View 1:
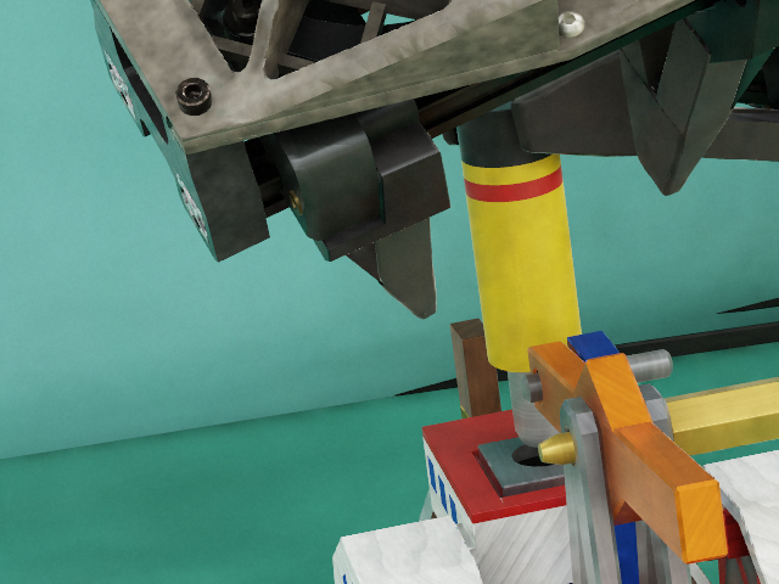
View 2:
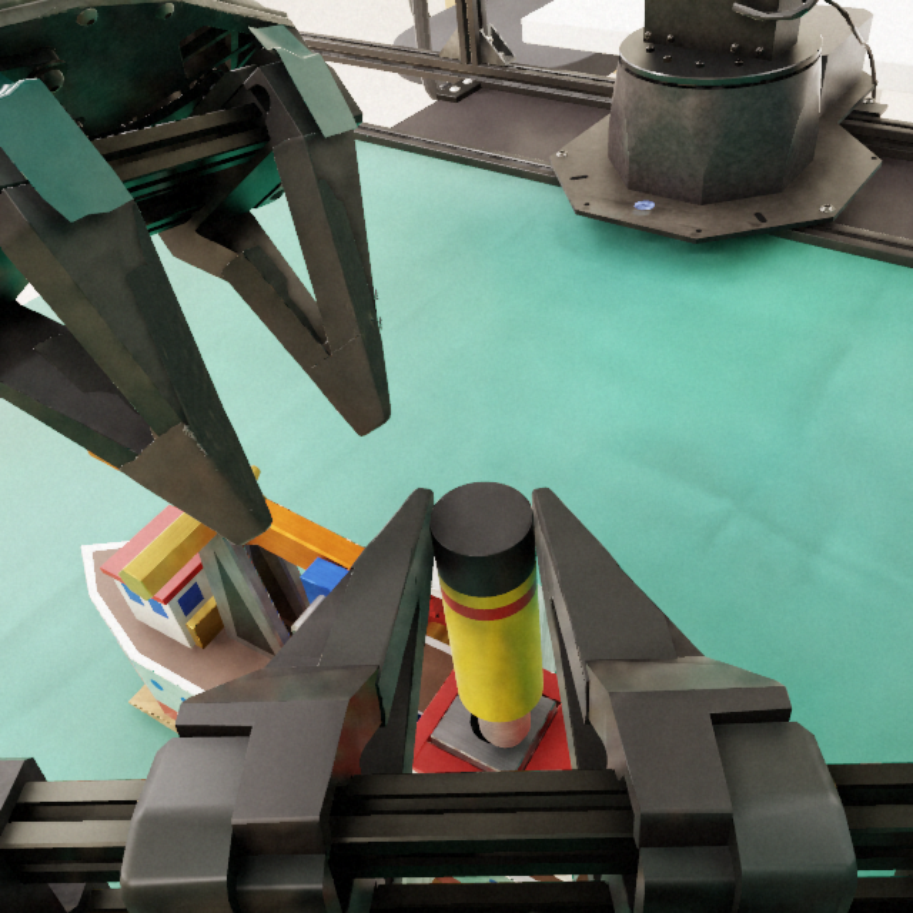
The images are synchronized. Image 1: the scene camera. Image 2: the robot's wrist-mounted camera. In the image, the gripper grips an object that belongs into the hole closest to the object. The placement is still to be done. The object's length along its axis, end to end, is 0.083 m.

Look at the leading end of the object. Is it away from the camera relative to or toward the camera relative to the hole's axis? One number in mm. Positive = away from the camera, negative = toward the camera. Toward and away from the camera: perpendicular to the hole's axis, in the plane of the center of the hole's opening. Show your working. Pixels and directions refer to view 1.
View 1: bottom at [546, 437], hole at [543, 453]
View 2: bottom at [505, 728], hole at [496, 719]
Let g be the gap along the axis, d the offset away from view 1's camera, and s the offset to the right in view 1
s ≈ 1.1 mm
In view 1 it looks 3.6 mm out along the axis: 0.91 g + 0.4 d = 3.6
In view 2 it looks -2.5 mm out along the axis: 0.51 g - 0.64 d - 0.57 s = -2.5
Solving: g = 2.0 mm, d = 4.5 mm
Answer: 4.5

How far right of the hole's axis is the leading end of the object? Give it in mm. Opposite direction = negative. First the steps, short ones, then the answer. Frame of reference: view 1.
Bottom at [546, 437], hole at [543, 453]
Gap along the axis ≈ 2.0 mm
Pushed straight in, it lands at [547, 444]
Its miss has a component of 5.0 px right
Scale that way ≈ 4.32 px/mm
Offset = 5.0 / 4.32 = 1.2 mm
Answer: 1.2

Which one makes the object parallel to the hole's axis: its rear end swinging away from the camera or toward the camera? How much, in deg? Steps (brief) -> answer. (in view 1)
Bottom at [546, 437]
50 mm back along its center line: [520, 235]
If it were straight, that would be at [523, 234]
The difference has a component of 0.5 px toward the camera
At about 1.43 px/mm, that's 0.5 / 1.43 = 0.3 mm
Its rear end leans asin(0.3 / 50) = 0° that way
Answer: 0°

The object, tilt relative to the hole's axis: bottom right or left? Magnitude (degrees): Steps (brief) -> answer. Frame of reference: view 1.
Bottom at [546, 437]
50 mm back along its center line: [520, 235]
If it were straight, that would be at [523, 234]
The difference has a component of 3.3 px left
At about 4.44 px/mm, that's 3.3 / 4.44 = 0.7 mm
Its rear end leans asin(0.7 / 50) = 1° that way, so its bottom points right
Answer: 1° right
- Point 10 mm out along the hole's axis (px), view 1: [538, 413]
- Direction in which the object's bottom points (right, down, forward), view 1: [0.14, 0.93, 0.34]
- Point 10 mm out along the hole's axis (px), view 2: [493, 700]
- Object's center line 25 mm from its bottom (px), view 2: [499, 675]
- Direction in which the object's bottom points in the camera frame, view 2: [0.10, 0.74, 0.66]
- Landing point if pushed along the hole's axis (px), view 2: [506, 732]

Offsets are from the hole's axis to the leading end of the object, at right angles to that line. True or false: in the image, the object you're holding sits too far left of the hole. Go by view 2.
False

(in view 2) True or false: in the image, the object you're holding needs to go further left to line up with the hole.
True
